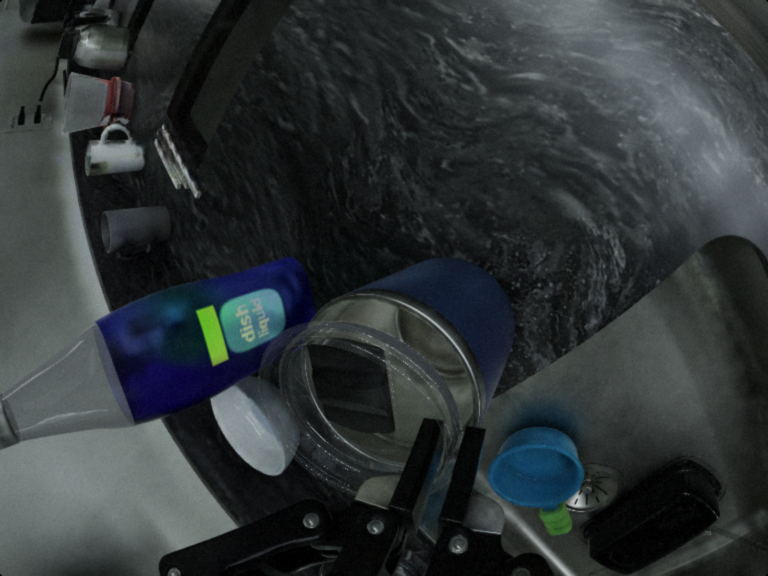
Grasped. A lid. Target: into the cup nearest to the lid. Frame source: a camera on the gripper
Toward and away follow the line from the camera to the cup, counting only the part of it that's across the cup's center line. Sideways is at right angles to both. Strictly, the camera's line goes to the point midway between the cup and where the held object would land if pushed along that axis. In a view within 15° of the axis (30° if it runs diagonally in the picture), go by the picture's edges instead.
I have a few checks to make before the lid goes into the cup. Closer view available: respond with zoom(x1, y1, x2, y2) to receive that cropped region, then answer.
zoom(220, 160, 580, 520)
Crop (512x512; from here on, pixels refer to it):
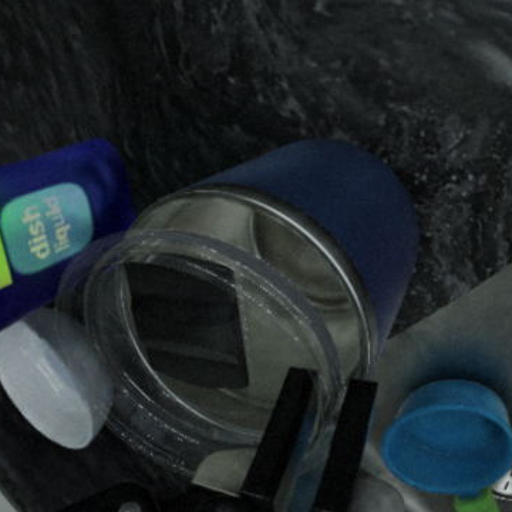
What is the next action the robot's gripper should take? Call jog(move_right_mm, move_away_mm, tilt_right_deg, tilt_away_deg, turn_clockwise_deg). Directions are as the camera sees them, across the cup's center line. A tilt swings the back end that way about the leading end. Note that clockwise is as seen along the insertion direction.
jog(0.1, -4.1, -8, 0, 0)
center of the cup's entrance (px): x=225, y=332
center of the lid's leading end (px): x=206, y=350
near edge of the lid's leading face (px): x=286, y=271
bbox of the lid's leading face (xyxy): [96, 227, 340, 441]
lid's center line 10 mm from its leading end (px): x=191, y=370
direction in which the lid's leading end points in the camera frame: [0.38, -0.32, 0.87]
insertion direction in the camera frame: [0.48, -0.23, 0.85]
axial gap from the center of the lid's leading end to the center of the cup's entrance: 6.8 mm
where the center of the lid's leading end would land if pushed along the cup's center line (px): x=218, y=339
